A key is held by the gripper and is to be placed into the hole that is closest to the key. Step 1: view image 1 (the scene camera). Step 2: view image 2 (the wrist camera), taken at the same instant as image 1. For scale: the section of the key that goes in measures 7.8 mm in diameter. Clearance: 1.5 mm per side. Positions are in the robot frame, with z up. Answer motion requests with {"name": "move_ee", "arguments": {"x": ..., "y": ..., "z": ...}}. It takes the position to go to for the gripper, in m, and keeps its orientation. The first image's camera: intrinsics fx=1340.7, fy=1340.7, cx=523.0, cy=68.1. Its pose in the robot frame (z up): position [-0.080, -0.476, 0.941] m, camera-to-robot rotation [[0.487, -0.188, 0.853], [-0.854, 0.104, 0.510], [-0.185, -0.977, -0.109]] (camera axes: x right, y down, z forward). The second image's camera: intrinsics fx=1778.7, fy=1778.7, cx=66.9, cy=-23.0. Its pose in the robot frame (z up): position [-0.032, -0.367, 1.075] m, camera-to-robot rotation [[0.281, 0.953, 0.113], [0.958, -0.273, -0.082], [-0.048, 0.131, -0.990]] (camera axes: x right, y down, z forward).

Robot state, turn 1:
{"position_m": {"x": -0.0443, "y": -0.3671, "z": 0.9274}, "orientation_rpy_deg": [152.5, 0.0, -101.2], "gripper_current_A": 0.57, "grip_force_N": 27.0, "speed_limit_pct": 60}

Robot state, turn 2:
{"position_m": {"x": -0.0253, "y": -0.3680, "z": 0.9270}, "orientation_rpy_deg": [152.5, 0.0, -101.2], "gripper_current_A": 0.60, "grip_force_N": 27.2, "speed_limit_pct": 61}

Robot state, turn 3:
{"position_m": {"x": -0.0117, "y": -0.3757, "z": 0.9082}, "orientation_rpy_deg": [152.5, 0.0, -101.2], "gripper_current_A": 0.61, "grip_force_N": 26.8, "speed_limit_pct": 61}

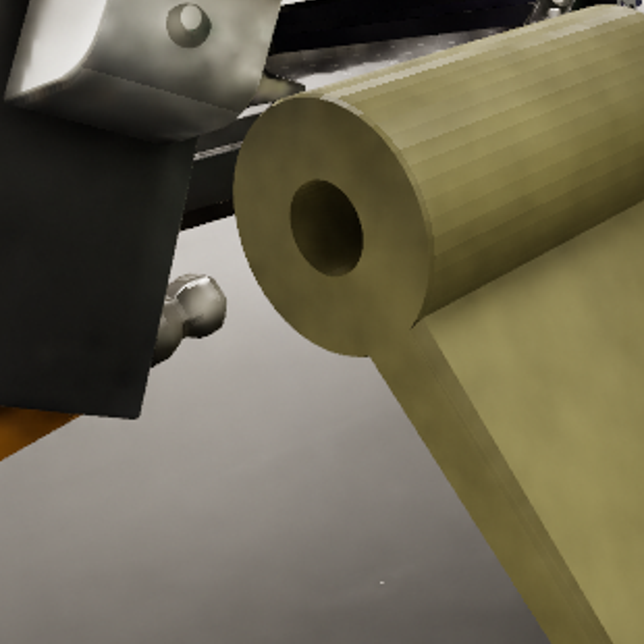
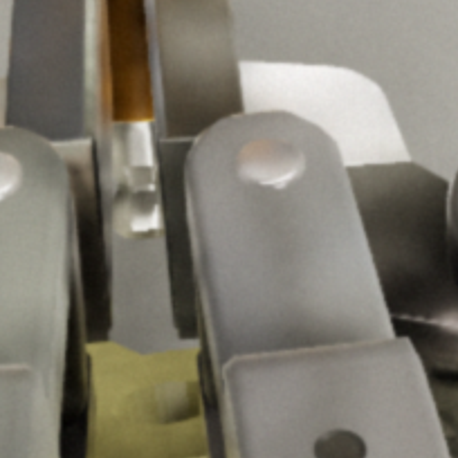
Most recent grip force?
26.8 N
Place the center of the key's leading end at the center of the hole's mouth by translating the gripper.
{"name": "move_ee", "arguments": {"x": 0.0041, "y": -0.3780, "z": 0.9102}}
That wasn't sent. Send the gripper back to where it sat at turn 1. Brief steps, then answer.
Now at {"x": -0.0117, "y": -0.3757, "z": 0.9082}
Move by {"x": -0.0326, "y": 0.0086, "z": 0.0192}
x: -0.0117 - 0.0326 = -0.0443
y: -0.3757 + 0.0086 = -0.3671
z: 0.9082 + 0.0192 = 0.9274
Final answer: {"name": "move_ee", "arguments": {"x": -0.0443, "y": -0.3671, "z": 0.9274}}
